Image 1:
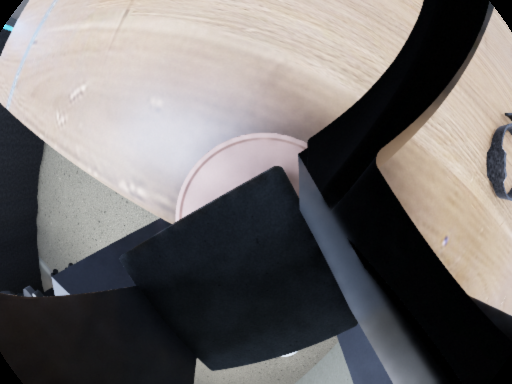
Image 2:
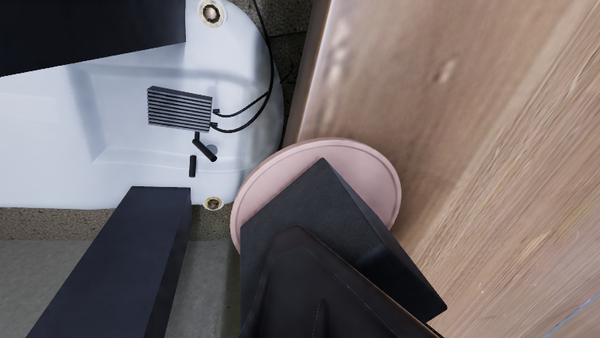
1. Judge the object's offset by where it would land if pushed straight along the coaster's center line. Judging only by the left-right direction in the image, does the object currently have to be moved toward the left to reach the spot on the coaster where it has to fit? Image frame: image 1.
No
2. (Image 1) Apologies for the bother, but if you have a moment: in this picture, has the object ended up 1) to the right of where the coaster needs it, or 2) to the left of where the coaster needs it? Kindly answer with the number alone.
2
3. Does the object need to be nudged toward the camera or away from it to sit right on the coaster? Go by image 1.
Toward it
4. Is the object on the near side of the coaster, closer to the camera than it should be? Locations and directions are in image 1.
No
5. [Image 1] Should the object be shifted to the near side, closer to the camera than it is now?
Yes
